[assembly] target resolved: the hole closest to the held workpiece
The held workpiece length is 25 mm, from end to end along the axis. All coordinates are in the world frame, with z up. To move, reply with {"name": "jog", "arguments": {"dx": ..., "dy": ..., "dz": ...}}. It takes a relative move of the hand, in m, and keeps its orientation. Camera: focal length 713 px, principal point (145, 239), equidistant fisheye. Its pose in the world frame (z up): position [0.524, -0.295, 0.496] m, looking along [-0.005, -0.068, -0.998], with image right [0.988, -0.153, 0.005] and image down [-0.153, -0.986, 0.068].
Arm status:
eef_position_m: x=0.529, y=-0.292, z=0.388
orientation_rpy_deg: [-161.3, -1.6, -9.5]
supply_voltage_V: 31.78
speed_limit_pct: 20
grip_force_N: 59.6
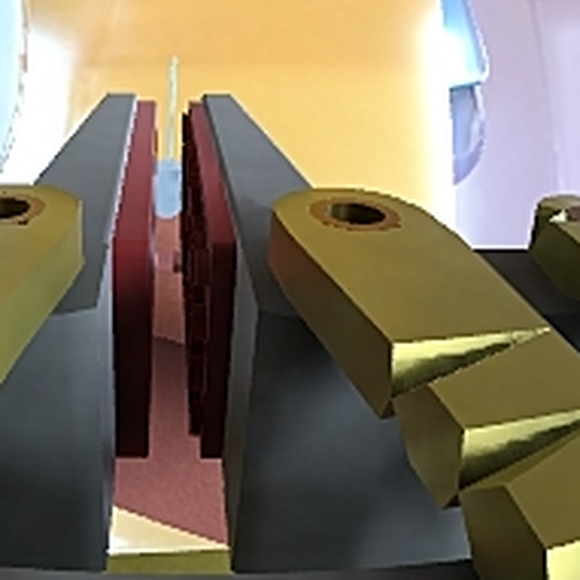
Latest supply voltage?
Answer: 31.78 V

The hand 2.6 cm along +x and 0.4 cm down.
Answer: {"name": "jog", "arguments": {"dx": 0.026, "dy": 0.000, "dz": -0.004}}

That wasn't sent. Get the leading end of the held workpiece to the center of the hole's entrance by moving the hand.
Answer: {"name": "jog", "arguments": {"dx": 0.001, "dy": -0.008, "dz": -0.010}}
